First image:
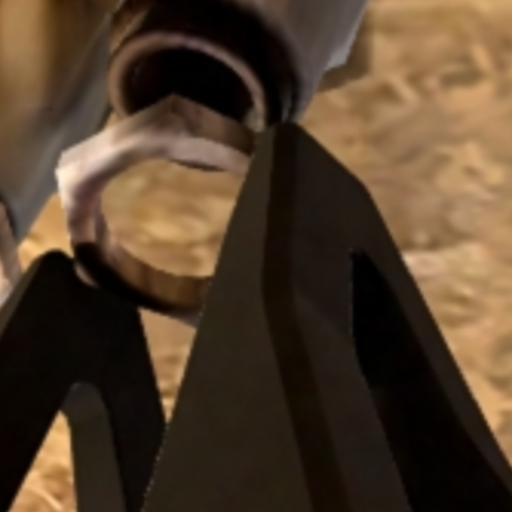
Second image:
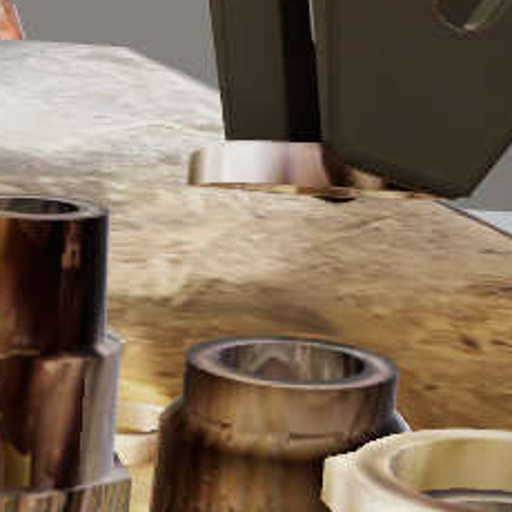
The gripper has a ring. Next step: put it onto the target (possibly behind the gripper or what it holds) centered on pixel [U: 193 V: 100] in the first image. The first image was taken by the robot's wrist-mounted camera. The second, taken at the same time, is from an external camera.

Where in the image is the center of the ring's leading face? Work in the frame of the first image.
(189, 208)

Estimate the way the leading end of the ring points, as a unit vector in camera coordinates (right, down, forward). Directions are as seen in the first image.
[0.11, -0.67, 0.74]

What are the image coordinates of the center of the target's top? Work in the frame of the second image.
(292, 360)

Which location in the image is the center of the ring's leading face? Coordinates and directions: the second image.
(327, 191)

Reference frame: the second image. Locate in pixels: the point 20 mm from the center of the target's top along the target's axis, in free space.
(308, 161)

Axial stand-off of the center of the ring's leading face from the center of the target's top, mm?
16.5 mm

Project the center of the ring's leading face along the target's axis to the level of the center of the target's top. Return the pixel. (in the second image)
(313, 352)

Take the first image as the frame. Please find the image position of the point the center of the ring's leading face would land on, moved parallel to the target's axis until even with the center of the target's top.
(233, 111)

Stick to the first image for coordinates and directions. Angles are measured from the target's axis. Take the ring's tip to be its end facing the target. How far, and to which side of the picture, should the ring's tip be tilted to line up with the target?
7.4° to the right

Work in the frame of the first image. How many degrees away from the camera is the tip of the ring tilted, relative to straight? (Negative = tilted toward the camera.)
8.2°

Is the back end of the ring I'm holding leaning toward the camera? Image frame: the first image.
Yes.

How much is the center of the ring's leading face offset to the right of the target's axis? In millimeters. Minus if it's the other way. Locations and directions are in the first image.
4.6

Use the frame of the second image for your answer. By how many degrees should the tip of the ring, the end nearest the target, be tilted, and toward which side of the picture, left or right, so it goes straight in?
1.7° to the left

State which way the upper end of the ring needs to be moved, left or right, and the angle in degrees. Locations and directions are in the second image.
Right, 1.7 degrees
